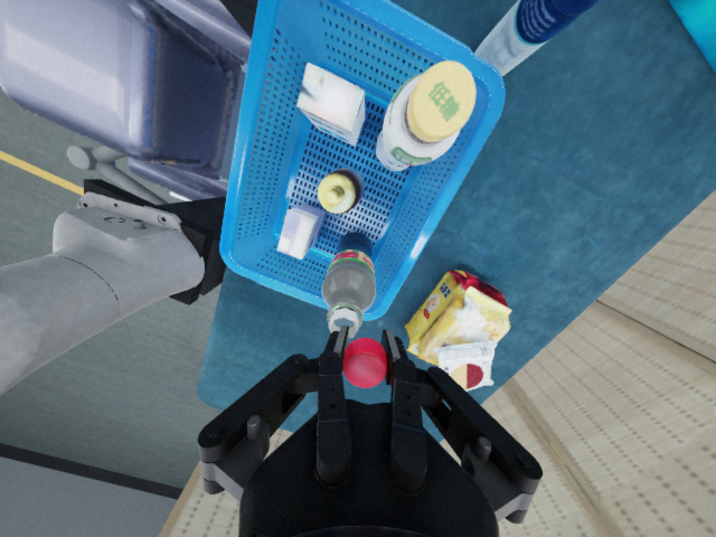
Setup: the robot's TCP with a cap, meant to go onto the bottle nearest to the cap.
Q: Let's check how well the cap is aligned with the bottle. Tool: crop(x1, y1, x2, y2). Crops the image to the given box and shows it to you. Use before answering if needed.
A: crop(310, 270, 430, 390)
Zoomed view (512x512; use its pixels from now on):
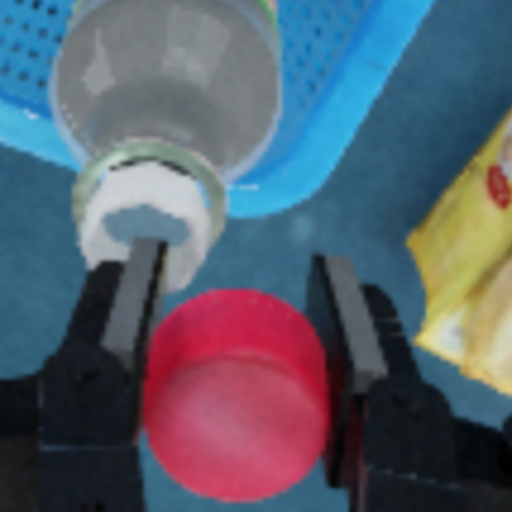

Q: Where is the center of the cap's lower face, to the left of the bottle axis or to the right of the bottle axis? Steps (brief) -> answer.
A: Leading end at (235, 366), bottle at (142, 249)
Gap along the axis ≈ 25.0 mm
Pushed straight on, it lands at (236, 269)
Its miss has a component of 94.4 px right
Scale that way ≈ 5.04 px/mm
Offset = 94.4 / 5.04 = 18.7 mm
So: Right

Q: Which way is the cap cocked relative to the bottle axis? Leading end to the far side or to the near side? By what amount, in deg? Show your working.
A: Leading end at (235, 366)
10 mm back along its center line: (236, 405)
If it were straight, that would be at (235, 413)
The difference has a component of 7.4 px to the near side
At about 4.49 px/mm, that's 7.4 / 4.49 = 1.6 mm
Its back end leans asin(1.6 / 10) = 9° that way, so its leading end points to the far side
So: Far side, 9 degrees

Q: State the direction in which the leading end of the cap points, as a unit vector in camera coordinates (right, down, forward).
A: [0.03, -0.24, 0.97]

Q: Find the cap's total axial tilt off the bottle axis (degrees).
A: 9 degrees
